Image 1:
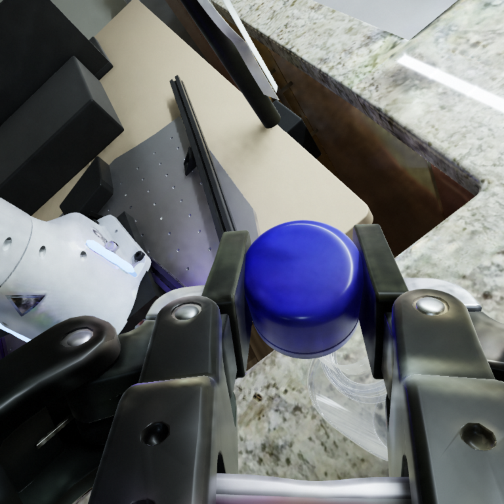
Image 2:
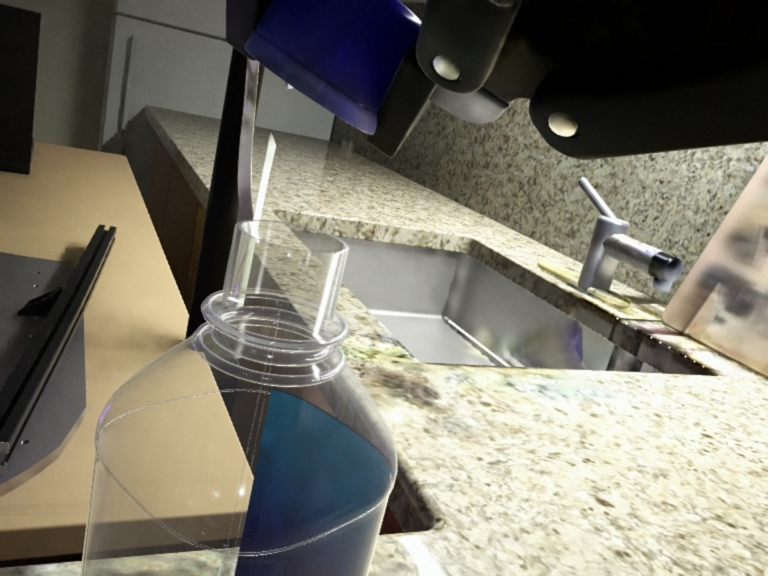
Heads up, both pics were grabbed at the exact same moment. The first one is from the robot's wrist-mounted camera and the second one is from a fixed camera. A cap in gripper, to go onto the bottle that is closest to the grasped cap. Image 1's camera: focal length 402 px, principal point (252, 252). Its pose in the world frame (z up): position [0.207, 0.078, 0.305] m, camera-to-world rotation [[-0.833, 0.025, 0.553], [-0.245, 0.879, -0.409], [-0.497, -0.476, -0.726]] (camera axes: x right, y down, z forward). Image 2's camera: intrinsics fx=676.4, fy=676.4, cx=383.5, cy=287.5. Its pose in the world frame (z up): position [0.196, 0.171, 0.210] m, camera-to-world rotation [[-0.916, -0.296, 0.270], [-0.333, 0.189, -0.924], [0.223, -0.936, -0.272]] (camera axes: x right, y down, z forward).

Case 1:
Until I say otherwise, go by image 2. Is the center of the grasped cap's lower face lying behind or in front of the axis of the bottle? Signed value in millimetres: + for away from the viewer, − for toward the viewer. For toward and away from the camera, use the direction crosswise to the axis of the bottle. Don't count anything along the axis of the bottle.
-2.0

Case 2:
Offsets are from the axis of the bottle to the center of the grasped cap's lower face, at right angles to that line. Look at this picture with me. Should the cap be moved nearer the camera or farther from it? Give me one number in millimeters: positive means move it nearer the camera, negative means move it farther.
-2.0 mm

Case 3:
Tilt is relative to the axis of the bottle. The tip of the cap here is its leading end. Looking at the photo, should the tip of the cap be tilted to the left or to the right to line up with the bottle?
To the right.

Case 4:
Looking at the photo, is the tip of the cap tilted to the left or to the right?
To the left.

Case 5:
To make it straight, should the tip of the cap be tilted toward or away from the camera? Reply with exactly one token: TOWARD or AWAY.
TOWARD

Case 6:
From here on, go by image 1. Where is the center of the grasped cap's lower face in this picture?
(304, 307)

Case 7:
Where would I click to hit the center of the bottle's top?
(344, 333)

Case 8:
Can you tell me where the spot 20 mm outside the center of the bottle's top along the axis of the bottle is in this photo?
(323, 311)

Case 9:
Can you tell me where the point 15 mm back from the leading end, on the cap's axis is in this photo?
(302, 280)

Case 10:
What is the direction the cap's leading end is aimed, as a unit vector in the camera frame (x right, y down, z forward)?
[0.15, 0.56, 0.82]

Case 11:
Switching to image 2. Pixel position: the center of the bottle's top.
(292, 236)

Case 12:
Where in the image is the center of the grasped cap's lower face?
(310, 92)

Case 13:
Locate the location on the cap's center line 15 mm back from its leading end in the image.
(350, 27)

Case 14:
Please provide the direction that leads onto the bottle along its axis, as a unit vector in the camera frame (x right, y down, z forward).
[-0.22, 0.94, 0.27]

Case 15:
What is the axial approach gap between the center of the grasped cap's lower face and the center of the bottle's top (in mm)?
30.6

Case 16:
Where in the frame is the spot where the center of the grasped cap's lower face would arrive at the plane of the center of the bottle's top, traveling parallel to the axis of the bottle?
(282, 236)

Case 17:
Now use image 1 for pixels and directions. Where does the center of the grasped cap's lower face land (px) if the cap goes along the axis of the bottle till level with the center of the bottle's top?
(340, 340)
